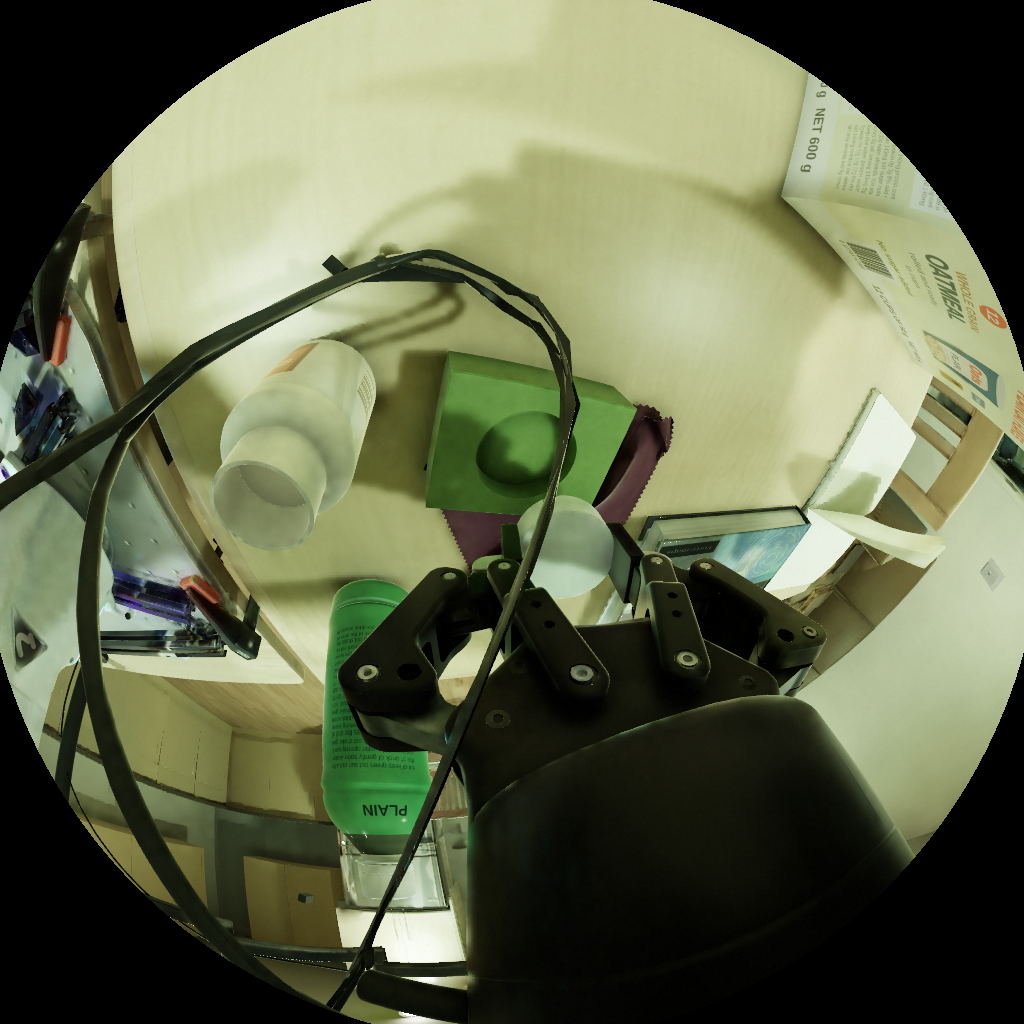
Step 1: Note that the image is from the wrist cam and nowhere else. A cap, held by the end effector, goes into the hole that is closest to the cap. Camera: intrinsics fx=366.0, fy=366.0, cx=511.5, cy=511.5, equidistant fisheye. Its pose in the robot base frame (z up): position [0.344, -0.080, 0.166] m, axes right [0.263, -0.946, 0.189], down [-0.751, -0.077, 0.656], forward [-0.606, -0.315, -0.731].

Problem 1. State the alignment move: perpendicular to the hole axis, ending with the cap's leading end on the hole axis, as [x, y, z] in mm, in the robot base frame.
[27.4, 19.4, 0.0]

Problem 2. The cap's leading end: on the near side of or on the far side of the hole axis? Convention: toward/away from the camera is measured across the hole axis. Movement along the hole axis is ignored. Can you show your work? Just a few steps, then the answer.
Leading end at (559, 539), hole at (527, 457)
Gap along the axis ≈ 24.2 mm
Pushed straight in, it lands at (546, 506)
Its miss has a component of 52.2 px to the far side
Scale that way ≈ 1.55 px/mm
Offset = 52.2 / 1.55 = 33.7 mm
Final answer: far side

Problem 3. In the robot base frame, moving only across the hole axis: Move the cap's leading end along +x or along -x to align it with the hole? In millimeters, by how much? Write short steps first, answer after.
Move right ≈ 0.1 mm, along [0.58, -0.82, 0.00]
Move to the far side ≈ -33.6 mm, along [-0.82, -0.58, 0.00]
x: 0.1 × 0.58 + -33.6 × -0.82 = 27.6 mm
Final answer: +x, 27.6 mm

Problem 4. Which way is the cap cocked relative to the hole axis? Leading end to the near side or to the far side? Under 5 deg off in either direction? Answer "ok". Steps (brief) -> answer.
If it were straight, the cap would be seen about 50° from end-on
It's seen about 28° from end-on
Its back end leans 50 - 28 = 22° to the near side, so its leading end points to the far side
Final answer: far side

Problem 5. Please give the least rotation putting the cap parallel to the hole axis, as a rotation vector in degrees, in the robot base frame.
[13, -17, 0]

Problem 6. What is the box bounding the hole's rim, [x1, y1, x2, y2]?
[475, 411, 576, 498]

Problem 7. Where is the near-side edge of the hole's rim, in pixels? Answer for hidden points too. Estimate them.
(509, 415)

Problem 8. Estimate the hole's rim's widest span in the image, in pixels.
103 px

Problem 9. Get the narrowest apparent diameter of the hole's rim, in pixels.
84 px

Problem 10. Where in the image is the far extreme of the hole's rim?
(541, 493)

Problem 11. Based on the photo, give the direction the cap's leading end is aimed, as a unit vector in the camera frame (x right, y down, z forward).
[-0.04, -0.37, 0.93]
